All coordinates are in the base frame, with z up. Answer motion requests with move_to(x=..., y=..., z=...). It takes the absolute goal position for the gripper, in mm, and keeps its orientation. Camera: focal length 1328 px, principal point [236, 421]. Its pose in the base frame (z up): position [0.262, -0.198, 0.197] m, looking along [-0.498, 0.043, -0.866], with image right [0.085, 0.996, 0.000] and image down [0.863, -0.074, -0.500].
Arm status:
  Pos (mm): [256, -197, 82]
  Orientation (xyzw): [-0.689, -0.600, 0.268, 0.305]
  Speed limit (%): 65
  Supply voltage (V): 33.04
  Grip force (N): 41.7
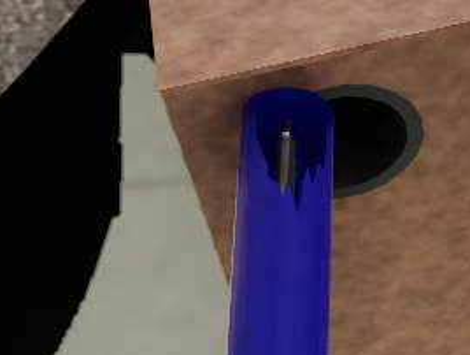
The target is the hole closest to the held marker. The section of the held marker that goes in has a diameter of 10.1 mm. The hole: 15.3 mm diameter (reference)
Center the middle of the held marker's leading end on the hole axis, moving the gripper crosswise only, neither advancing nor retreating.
move_to(x=256, y=-191, z=76)
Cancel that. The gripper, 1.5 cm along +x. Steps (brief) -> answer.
Now at [256, -197, 82]
Move by [15, 0, 0]
x: 256 + 15 = 271
y: -197 + 0 = -197
z: 82 + 0 = 82
So: move_to(x=271, y=-197, z=82)
